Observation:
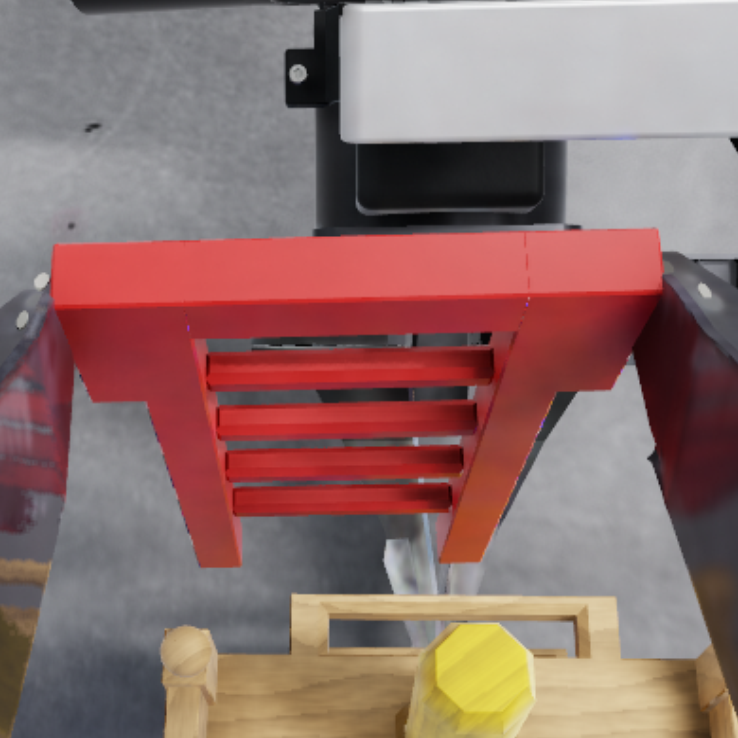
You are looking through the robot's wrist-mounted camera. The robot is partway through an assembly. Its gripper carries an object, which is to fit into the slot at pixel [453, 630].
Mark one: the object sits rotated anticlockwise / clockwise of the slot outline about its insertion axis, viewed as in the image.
anticlockwise
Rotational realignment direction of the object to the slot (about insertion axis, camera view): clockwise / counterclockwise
clockwise
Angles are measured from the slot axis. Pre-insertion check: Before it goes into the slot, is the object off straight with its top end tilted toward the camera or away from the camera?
Its top end is tilted 3° toward the camera.
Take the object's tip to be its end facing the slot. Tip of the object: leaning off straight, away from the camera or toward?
Away
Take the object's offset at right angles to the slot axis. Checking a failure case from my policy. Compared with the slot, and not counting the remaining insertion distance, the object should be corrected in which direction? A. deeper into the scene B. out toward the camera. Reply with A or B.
B
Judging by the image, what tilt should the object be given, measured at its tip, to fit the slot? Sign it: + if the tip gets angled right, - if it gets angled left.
2°
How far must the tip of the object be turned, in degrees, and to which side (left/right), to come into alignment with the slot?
2 degrees, right
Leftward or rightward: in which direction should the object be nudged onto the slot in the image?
Rightward
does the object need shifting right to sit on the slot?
yes
